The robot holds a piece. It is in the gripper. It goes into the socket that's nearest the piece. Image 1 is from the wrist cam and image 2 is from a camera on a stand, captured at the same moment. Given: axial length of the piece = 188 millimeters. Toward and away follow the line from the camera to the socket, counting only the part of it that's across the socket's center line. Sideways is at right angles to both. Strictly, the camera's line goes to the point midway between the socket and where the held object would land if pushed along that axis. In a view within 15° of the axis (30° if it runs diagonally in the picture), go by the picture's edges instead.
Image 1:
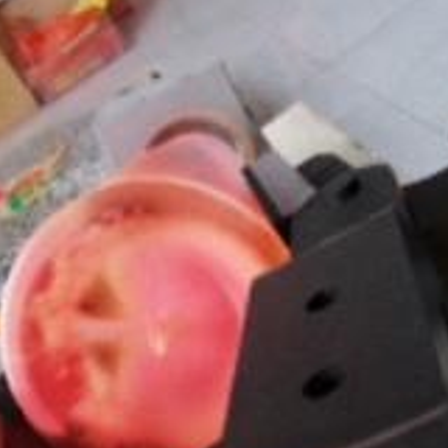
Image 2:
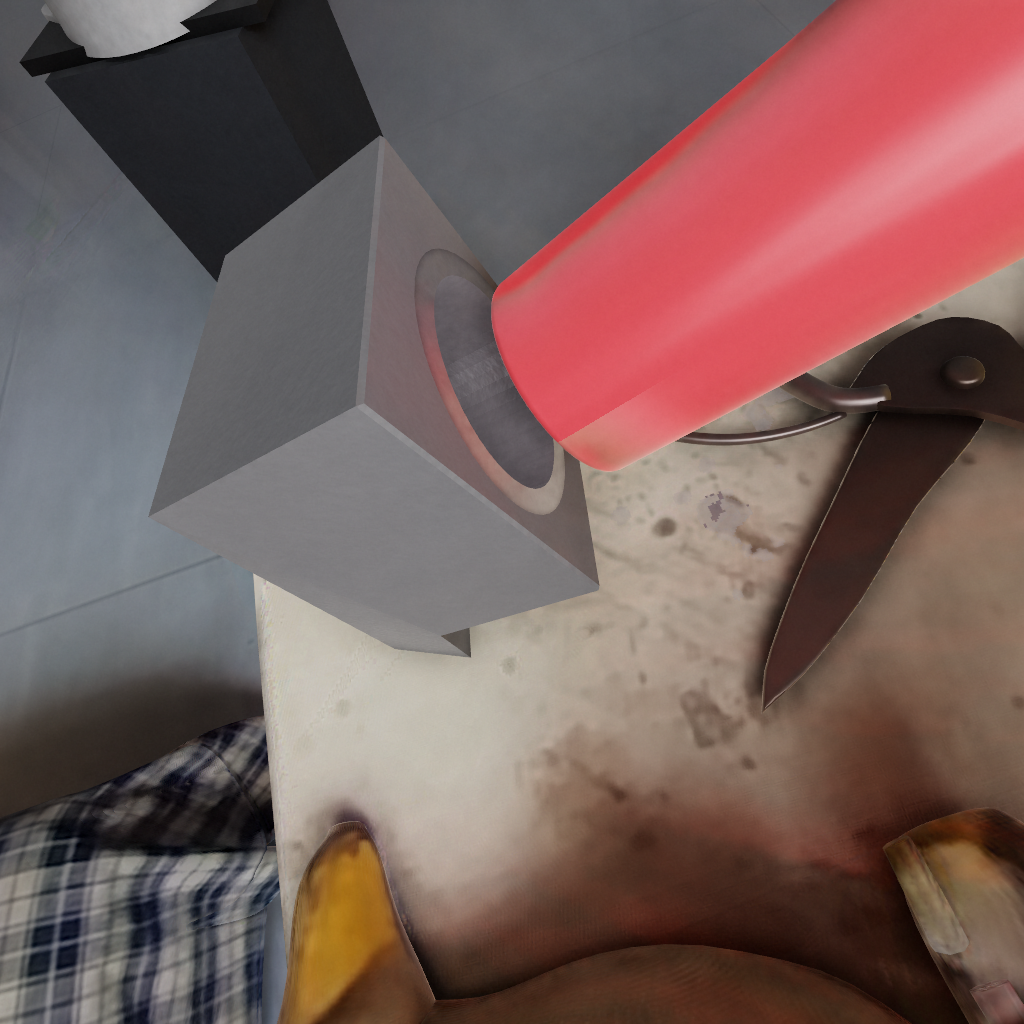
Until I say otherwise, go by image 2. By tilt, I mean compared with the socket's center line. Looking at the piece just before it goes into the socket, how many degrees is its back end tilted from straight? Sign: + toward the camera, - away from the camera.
+7°
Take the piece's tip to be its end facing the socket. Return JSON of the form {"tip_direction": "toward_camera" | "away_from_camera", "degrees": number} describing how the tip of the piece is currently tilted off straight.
{"tip_direction": "away_from_camera", "degrees": 7}
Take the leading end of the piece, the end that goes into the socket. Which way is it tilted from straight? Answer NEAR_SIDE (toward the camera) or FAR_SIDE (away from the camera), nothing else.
FAR_SIDE
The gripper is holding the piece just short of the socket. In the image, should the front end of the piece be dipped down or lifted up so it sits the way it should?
up
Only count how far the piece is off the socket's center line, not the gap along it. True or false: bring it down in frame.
False
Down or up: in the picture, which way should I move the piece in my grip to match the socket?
up
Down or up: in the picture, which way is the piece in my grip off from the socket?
down
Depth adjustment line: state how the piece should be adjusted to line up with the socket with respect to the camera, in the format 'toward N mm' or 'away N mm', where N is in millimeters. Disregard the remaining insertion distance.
toward 2 mm
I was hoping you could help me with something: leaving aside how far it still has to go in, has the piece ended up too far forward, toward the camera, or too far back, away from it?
back
